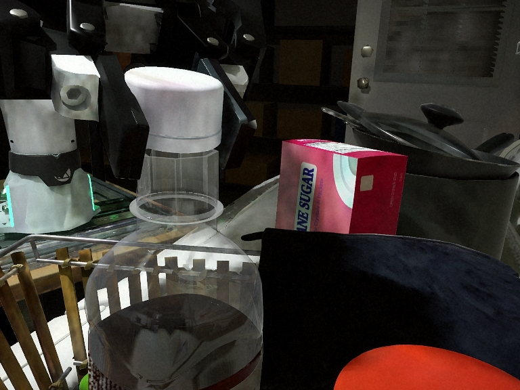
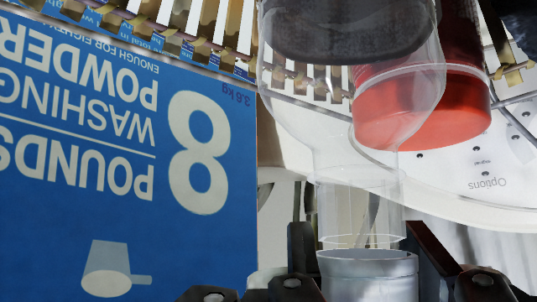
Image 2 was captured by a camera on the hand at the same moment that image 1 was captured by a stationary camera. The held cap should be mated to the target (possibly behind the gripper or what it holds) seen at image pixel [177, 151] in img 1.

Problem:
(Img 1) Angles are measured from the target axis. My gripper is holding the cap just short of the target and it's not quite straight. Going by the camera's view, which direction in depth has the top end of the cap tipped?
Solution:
Toward the camera
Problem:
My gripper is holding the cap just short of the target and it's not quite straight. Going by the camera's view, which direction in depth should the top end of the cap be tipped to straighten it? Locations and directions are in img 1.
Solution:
Away from the camera
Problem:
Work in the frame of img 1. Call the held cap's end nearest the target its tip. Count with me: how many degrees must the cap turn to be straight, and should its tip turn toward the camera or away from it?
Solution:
11 degrees, toward the camera.
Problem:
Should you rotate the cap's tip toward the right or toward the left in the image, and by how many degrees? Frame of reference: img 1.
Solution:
Toward the right, 5°
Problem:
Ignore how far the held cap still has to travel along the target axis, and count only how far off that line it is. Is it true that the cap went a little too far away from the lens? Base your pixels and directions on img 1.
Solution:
Yes
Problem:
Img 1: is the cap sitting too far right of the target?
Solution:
no
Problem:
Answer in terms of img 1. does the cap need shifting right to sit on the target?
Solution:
yes
